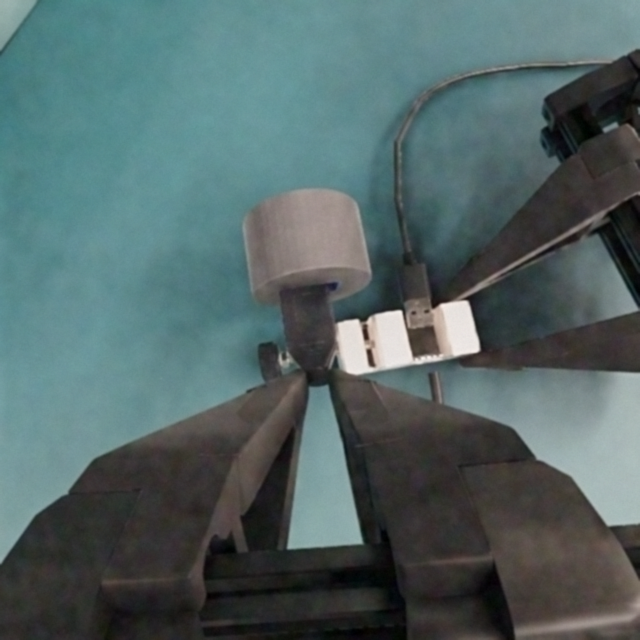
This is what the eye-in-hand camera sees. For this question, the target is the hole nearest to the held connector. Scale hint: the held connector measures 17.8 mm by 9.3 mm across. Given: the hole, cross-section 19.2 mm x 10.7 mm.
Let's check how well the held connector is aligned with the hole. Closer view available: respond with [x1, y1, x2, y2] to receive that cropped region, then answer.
[230, 240, 380, 390]
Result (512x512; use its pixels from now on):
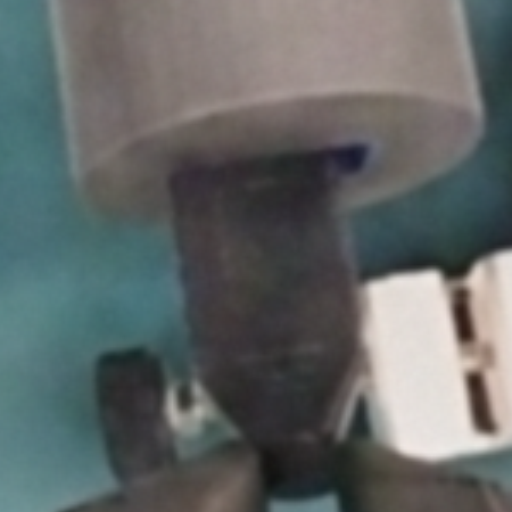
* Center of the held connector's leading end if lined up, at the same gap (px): [284, 182]
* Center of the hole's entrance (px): [282, 169]
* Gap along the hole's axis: 0.0014 m

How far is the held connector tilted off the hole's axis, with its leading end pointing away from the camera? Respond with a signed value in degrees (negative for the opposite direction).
11

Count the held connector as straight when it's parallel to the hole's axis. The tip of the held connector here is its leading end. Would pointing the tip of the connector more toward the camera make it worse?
No

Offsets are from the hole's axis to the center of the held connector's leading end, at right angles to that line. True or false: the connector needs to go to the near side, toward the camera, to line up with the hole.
False

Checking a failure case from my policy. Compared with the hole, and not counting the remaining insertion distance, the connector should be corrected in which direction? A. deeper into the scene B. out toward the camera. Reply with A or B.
A
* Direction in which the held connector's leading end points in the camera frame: [-0.16, -0.90, 0.41]
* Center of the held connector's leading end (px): [249, 176]

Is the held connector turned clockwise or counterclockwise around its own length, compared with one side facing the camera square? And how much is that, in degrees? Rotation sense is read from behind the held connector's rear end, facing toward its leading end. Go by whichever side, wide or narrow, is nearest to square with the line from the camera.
2° clockwise
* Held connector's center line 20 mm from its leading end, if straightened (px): [279, 361]
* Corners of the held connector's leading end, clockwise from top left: [163, 167], [331, 143], [330, 185], [172, 208]

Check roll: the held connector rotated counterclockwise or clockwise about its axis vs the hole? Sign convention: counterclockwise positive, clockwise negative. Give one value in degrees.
2
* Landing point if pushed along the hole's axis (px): [247, 163]
